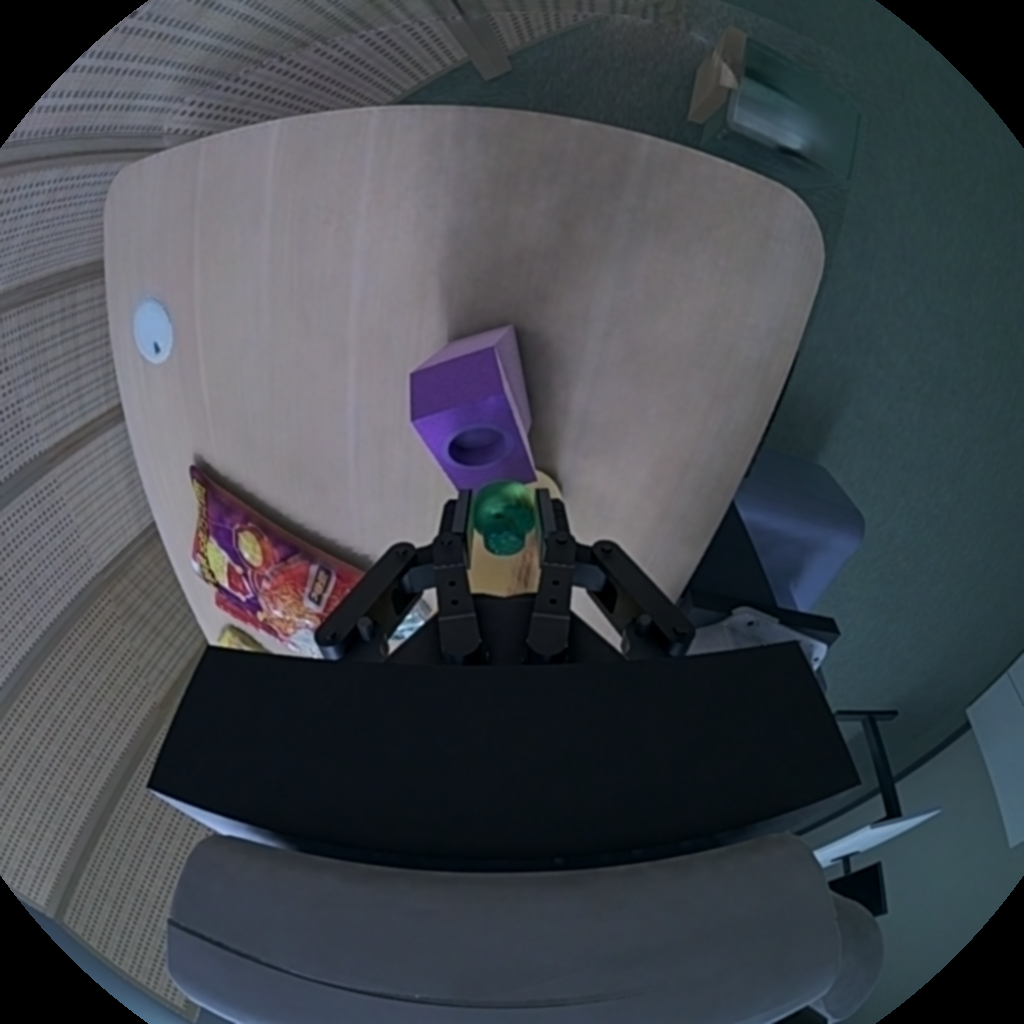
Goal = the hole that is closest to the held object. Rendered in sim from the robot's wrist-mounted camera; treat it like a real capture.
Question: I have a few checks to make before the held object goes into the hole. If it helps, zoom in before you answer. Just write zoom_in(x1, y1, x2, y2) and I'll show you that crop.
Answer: zoom_in(400, 380, 590, 570)
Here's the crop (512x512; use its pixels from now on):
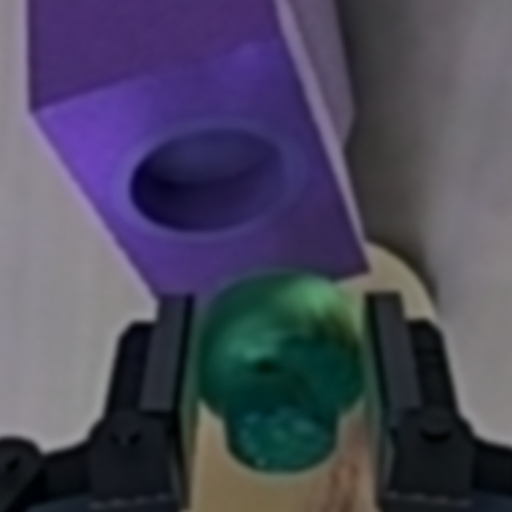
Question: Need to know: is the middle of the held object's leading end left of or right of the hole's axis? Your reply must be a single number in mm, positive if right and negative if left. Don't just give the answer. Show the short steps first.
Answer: Leading end at [280, 324], hole at [209, 183]
Gap along the axis ≈ 37.0 mm
Pushed straight in, it lands at [252, 177]
Its miss has a component of 43.2 px right
Scale that way ≈ 4.75 px/mm
Offset = 43.2 / 4.75 = 9.1 mm
Answer: 9.1
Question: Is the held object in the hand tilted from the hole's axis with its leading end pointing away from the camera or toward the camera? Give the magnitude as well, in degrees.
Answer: 11 degrees away
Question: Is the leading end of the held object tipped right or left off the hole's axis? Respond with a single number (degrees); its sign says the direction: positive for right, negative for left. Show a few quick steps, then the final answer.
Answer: Leading end at [280, 324]
20 mm back along its center line: [281, 406]
If it were straight, that would be at [297, 415]
The difference has a component of 13.9 px left
At about 5.45 px/mm, that's 13.9 / 5.45 = 2.6 mm
Its back end leans asin(2.6 / 20) = 7° that way, so its leading end points right
Answer: 7
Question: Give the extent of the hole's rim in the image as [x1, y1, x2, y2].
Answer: [129, 128, 290, 232]
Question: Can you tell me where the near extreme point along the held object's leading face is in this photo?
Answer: [273, 267]
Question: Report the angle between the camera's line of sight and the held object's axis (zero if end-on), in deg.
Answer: 48
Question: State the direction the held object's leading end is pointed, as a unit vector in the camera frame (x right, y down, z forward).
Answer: [-0.03, -0.76, 0.65]
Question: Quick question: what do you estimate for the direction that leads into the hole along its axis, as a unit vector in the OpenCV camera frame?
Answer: [-0.17, -0.85, 0.50]
